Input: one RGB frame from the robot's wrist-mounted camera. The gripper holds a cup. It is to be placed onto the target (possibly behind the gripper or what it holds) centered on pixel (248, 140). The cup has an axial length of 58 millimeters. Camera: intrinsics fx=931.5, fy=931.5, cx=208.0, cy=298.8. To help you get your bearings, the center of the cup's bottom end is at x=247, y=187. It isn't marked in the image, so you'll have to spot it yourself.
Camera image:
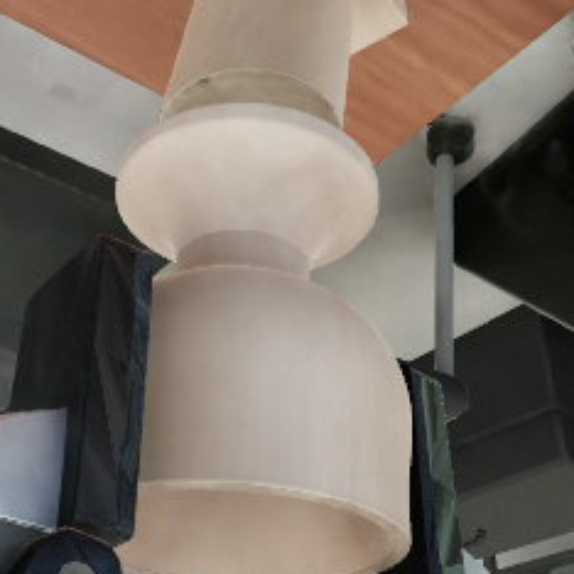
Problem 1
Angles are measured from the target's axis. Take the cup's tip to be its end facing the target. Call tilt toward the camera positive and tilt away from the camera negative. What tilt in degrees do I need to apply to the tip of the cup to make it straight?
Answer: -3°

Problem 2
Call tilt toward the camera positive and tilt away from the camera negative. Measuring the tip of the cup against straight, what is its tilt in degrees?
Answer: +3°

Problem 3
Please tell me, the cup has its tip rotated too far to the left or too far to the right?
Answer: Too far to the right.

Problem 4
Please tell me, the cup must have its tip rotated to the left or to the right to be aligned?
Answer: To the left.

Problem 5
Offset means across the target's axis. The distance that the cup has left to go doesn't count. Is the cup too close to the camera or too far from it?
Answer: Too close

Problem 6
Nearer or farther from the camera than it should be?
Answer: nearer
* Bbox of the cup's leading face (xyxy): [119, 97, 376, 257]
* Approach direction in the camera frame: [0.03, -0.83, 0.55]
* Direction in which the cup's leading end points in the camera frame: [0.06, -0.86, 0.50]
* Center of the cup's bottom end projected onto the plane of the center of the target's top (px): x=247, y=131
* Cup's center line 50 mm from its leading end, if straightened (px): x=245, y=482
